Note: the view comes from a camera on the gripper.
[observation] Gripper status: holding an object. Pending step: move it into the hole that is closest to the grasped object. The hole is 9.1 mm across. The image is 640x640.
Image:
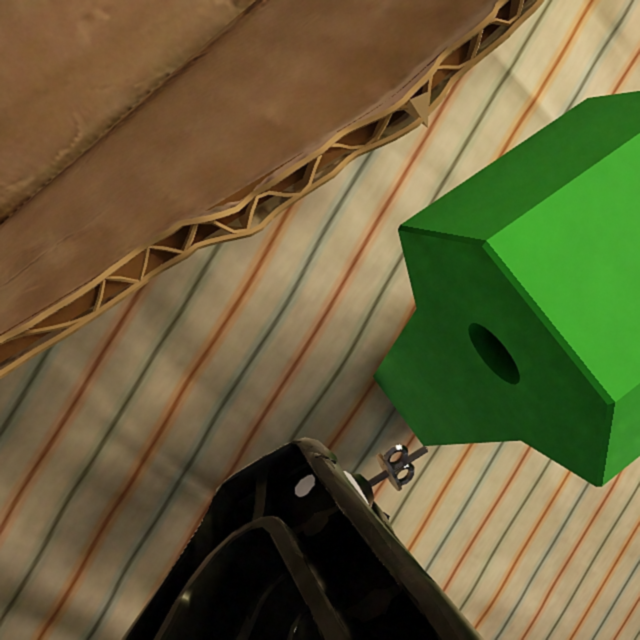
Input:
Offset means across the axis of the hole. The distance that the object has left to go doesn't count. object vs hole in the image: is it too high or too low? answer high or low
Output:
low

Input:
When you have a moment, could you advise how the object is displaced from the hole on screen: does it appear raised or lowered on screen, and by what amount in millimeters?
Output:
Lowered, 4.2 mm

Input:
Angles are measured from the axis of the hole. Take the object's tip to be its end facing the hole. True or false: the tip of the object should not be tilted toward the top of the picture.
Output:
False

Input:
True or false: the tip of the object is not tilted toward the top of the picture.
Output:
True
